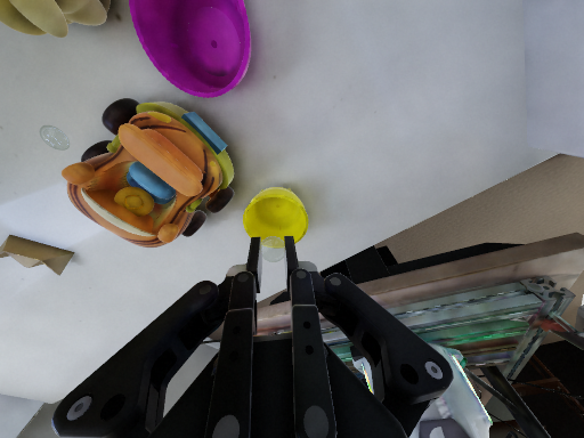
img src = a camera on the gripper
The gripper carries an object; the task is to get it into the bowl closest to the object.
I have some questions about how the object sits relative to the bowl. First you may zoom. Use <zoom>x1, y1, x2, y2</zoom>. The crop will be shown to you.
<zoom>200, 150, 320, 270</zoom>
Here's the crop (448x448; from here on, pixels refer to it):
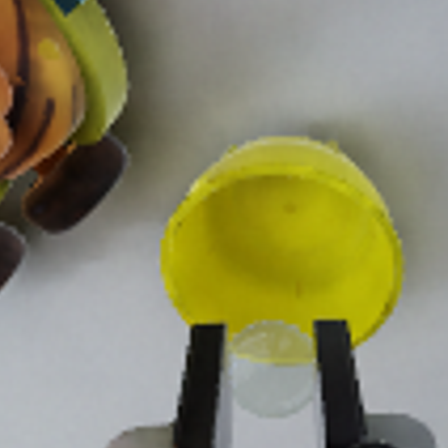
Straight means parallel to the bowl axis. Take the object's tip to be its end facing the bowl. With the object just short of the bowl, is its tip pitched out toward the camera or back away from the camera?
Back away from the camera
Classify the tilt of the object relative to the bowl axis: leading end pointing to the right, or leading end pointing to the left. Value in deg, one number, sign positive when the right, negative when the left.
-2
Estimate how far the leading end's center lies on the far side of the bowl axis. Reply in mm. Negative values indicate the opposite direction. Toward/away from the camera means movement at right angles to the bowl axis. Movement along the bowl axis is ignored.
7.5
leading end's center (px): x=273, y=366
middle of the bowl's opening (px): x=282, y=276
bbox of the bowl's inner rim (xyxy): [170, 175, 393, 360]
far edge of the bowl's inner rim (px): x=271, y=360
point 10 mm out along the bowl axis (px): x=278, y=302
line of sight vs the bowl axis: 36 degrees
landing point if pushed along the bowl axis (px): x=280, y=301
